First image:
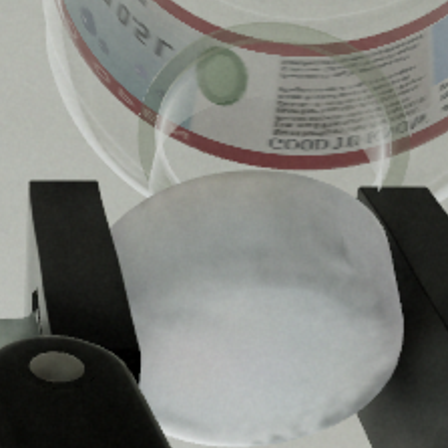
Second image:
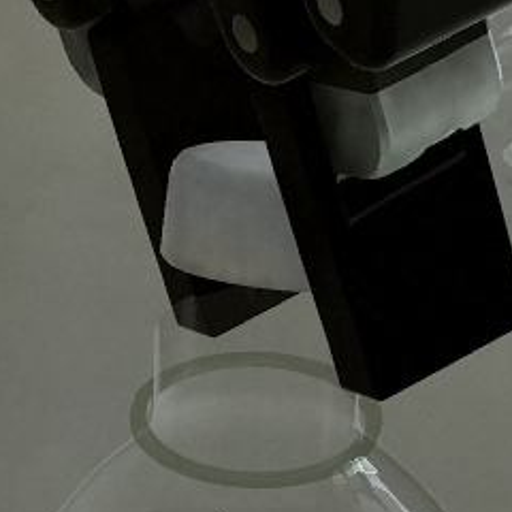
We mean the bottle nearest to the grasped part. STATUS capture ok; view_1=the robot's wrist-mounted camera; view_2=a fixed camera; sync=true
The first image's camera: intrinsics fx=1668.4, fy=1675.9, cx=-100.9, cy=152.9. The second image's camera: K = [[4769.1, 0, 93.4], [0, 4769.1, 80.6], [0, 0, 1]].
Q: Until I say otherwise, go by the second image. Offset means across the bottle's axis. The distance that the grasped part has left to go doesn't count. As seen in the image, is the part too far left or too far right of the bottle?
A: Too far right
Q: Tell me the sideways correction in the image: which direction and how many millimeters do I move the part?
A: Left, 3.4 mm
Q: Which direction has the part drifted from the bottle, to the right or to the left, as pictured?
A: It has drifted to the right.
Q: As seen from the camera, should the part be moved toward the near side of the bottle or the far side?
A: near
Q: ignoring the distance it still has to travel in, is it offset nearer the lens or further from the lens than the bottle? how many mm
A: further from the lens, 0.9 mm
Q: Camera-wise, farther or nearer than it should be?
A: Farther
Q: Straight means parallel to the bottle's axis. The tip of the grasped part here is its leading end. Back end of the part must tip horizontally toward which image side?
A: Left
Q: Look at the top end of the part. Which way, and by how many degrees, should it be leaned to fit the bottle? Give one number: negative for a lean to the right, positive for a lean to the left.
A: +3°
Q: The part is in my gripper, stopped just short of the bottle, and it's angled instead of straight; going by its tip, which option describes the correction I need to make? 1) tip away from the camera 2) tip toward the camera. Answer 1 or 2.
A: 1
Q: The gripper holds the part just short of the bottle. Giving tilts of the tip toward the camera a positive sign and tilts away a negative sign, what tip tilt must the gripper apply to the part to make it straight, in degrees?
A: -19°
